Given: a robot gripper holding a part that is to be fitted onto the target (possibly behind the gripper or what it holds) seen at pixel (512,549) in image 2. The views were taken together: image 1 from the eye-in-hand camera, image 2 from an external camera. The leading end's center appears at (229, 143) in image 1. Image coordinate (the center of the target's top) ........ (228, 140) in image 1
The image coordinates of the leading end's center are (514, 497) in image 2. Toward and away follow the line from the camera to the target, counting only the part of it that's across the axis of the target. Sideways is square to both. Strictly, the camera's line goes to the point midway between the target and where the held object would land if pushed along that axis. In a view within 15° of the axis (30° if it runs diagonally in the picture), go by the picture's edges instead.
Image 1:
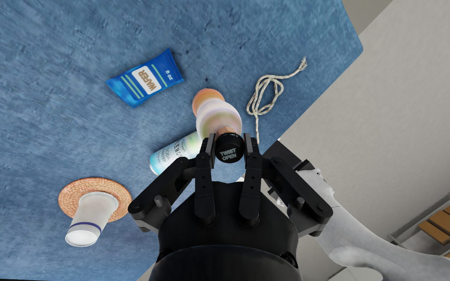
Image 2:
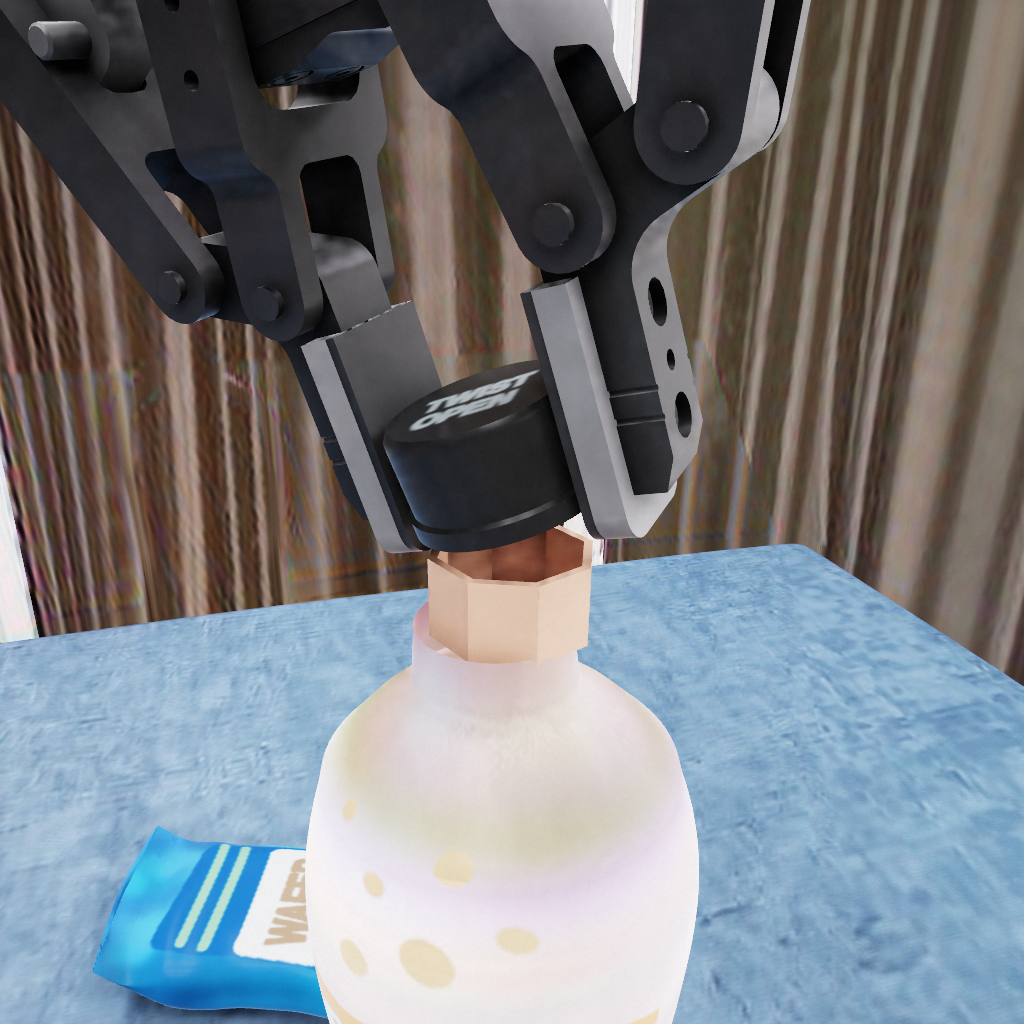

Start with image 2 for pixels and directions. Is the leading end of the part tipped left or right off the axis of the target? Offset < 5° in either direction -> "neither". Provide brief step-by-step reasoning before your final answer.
Leading end at (514, 497)
10 mm back along its center line: (493, 440)
If it were straight, that would be at (515, 436)
The difference has a component of 21.8 px left
At about 6.54 px/mm, that's 21.8 / 6.54 = 3.3 mm
Its tail end leans asin(3.3 / 10) = 19° that way, so its leading end points right
Answer: right
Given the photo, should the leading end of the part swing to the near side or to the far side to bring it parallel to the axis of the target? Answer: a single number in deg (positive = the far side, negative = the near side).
-2
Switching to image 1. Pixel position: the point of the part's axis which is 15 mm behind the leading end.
(229, 152)
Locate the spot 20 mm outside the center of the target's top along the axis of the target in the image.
(232, 149)
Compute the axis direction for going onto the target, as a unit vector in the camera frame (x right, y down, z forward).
[-0.23, -0.45, 0.86]
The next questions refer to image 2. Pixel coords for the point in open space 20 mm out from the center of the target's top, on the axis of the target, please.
(514, 429)
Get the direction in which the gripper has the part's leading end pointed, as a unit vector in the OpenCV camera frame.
[0.32, 0.87, 0.39]
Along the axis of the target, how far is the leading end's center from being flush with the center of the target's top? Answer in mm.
8.7 mm
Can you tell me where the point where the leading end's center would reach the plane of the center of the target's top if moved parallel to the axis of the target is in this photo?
(513, 547)
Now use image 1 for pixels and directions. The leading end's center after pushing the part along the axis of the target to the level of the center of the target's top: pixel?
(227, 140)
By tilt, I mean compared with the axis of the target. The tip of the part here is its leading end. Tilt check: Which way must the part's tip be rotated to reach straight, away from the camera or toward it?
The tip must be rotated 4° away from the camera.
